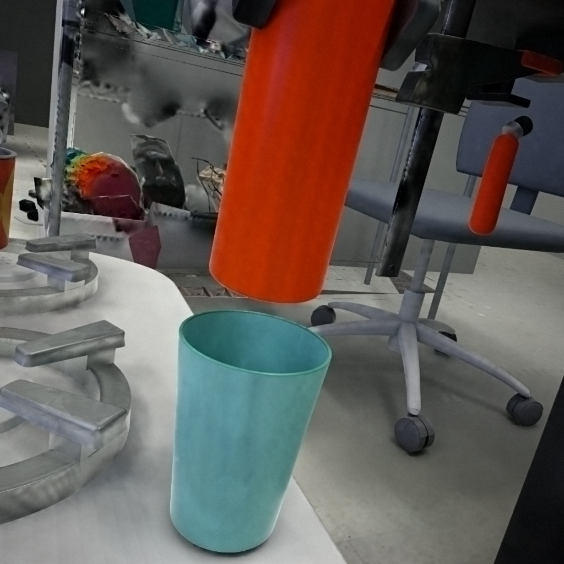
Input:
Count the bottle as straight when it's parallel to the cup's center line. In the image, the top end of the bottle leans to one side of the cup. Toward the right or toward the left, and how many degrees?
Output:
Toward the right, 2°
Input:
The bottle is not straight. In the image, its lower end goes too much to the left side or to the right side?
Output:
left
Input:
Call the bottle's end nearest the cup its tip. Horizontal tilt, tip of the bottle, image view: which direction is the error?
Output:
Left
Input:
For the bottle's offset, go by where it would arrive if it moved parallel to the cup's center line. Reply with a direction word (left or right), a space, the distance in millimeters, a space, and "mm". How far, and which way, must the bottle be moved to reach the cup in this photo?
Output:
right 0.7 mm
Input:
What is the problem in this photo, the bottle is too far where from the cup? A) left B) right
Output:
A
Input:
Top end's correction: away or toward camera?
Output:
away
